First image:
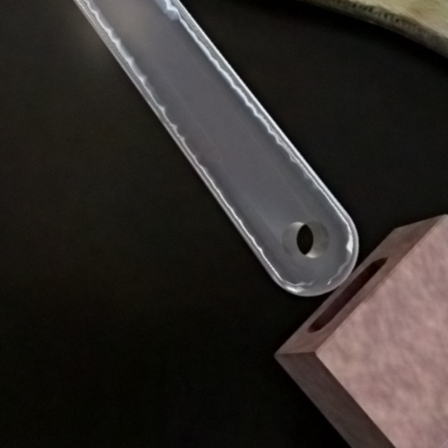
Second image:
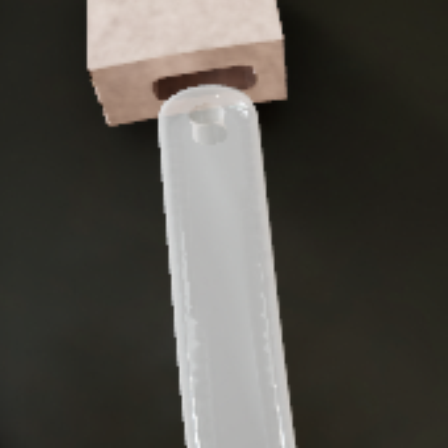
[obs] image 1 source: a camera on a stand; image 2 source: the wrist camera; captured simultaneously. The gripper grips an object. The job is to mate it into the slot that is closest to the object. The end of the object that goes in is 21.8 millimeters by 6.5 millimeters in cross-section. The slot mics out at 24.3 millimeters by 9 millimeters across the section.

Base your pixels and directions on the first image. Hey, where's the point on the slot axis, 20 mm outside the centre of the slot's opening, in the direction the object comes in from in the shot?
(284, 223)
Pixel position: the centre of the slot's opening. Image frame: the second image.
(204, 83)
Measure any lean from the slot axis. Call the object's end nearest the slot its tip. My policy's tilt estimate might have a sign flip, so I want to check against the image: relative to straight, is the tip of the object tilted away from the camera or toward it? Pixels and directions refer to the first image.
The tip is tilted away from the camera.
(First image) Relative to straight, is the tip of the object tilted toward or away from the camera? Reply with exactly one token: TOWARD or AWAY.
AWAY
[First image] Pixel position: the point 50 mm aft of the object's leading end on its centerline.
(197, 100)
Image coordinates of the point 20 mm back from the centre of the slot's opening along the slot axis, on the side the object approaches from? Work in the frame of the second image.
(212, 146)
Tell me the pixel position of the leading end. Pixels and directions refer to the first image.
(338, 283)
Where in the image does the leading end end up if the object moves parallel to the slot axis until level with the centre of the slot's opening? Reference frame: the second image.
(203, 83)
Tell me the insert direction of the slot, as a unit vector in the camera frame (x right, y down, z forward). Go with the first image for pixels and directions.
[0.65, 0.75, -0.10]
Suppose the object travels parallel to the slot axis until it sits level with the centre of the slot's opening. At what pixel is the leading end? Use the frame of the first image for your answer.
(348, 293)
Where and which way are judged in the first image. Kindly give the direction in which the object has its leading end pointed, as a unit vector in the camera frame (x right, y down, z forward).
[0.61, 0.79, 0.04]
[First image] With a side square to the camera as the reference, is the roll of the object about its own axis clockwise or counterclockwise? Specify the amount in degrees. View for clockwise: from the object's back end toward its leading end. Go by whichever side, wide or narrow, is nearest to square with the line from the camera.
Counterclockwise, 21°
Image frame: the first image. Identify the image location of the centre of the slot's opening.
(347, 294)
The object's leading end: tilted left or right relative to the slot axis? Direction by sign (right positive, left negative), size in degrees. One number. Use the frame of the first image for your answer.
-3
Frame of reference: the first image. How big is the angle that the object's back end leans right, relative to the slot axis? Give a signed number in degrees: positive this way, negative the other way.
3
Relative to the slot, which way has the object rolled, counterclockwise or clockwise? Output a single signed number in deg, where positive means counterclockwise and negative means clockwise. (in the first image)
-3
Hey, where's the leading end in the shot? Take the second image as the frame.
(204, 92)
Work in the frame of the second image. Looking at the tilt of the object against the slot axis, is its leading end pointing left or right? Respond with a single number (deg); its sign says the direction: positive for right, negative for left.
0
